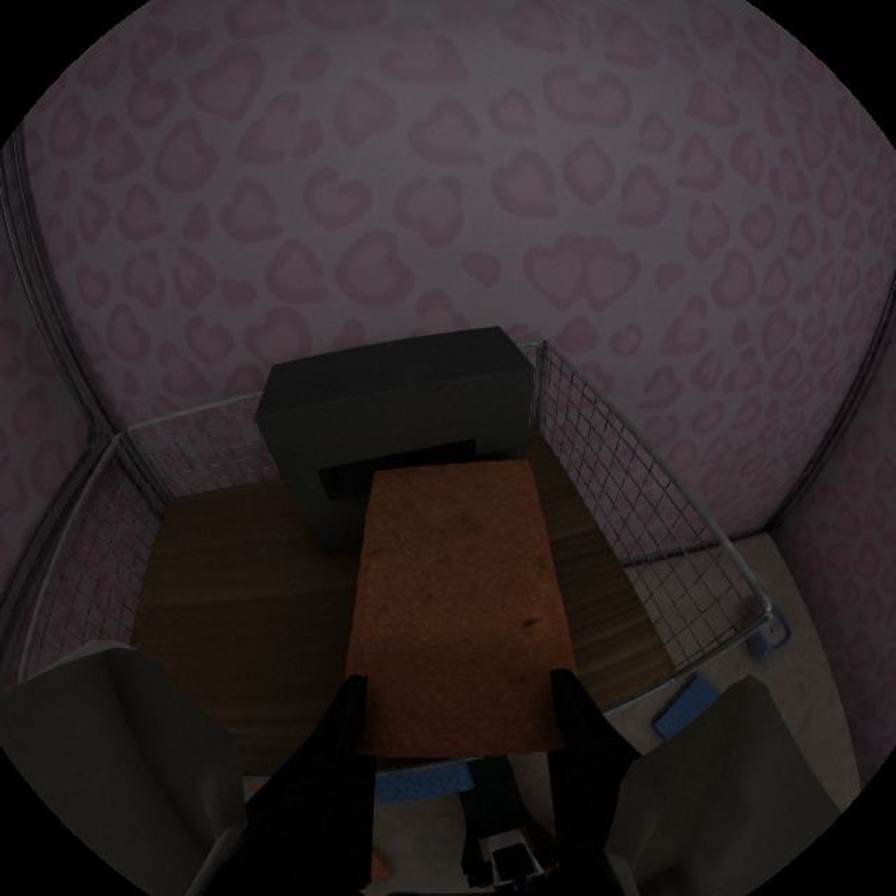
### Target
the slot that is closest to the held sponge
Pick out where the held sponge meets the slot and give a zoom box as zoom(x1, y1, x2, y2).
zoom(190, 330, 680, 820)
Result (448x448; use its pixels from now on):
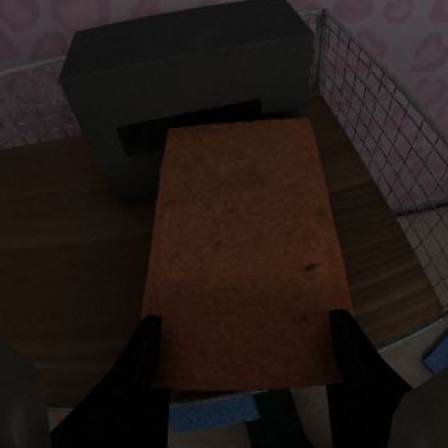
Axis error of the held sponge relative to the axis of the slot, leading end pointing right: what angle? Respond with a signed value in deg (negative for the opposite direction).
+11
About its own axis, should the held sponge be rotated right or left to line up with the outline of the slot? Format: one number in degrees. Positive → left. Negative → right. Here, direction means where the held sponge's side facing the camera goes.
-1
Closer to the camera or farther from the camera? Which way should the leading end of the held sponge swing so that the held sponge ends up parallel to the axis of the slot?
Closer
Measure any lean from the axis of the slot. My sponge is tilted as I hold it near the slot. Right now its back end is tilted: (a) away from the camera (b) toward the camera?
b
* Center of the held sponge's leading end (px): (238, 133)
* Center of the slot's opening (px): (190, 130)
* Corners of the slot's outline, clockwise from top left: (114, 126), (260, 98), (260, 132), (127, 157)
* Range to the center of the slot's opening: 16.8 cm
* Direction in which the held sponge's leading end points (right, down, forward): [-0.02, -0.65, 0.76]
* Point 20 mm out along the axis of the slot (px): (196, 160)
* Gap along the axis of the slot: 0.0075 m
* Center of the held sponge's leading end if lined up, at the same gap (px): (192, 141)
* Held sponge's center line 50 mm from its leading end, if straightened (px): (266, 221)
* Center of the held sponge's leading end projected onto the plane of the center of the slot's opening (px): (235, 122)
